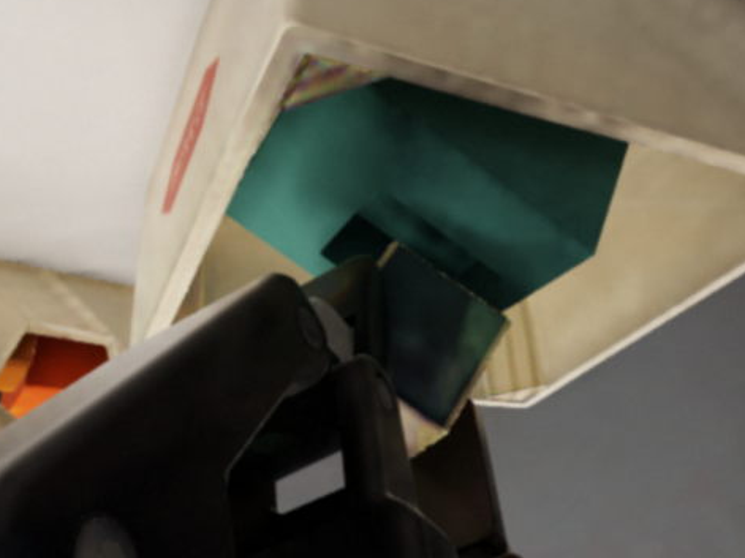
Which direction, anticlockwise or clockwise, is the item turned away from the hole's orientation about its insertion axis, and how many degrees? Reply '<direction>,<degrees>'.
anticlockwise,11.1

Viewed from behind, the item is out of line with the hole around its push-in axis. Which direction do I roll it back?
Clockwise

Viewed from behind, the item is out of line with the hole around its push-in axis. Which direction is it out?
Counterclockwise

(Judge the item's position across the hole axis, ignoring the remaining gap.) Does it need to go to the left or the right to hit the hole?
left

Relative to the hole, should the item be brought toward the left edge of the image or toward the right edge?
It should be brought toward the left edge.

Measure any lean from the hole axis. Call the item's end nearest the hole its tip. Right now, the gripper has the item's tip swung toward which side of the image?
Right

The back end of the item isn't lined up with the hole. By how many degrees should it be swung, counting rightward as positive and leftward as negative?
+6.9°

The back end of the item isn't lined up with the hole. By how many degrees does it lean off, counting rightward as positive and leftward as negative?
-6.9°

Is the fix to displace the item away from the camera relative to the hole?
No

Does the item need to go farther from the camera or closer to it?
Closer to the camera, by 1.7 mm.

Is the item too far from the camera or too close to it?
Too far from the camera, by 1.7 mm.

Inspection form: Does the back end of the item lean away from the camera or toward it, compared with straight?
The back end leans 8.1° away from the camera.
